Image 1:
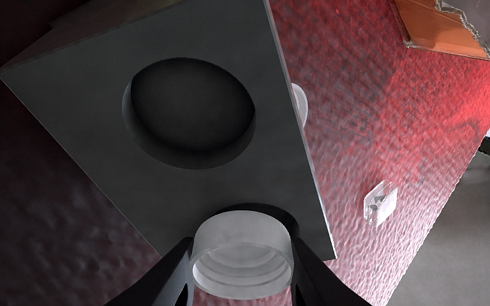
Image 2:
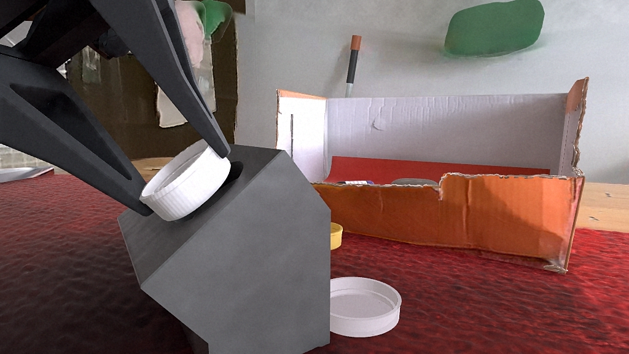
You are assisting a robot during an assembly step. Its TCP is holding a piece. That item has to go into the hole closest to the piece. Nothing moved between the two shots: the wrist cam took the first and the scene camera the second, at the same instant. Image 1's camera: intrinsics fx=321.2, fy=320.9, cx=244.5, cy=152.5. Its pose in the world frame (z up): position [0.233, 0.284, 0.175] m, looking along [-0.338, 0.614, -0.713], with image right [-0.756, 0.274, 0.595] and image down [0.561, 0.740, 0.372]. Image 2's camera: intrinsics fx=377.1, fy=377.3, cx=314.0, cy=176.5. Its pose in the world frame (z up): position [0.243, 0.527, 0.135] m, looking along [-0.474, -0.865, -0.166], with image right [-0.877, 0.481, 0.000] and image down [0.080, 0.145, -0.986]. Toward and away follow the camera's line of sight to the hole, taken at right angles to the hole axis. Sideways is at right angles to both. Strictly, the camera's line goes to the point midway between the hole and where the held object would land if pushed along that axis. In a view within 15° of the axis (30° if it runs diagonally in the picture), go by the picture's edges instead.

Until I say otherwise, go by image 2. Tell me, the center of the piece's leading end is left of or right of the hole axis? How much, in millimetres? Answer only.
3.0 mm left
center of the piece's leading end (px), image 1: (242,238)
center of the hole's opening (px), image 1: (251,234)
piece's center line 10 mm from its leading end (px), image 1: (242,263)
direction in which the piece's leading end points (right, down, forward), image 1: [0.01, -0.64, 0.77]
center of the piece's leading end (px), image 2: (199,191)
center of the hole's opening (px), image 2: (208,190)
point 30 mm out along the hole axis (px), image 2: (154,132)
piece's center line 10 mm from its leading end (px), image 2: (181,173)
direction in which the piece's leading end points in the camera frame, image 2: [0.55, 0.72, 0.42]
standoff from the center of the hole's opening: 1.7 mm
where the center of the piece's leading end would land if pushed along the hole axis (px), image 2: (202,194)
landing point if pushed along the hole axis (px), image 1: (242,234)
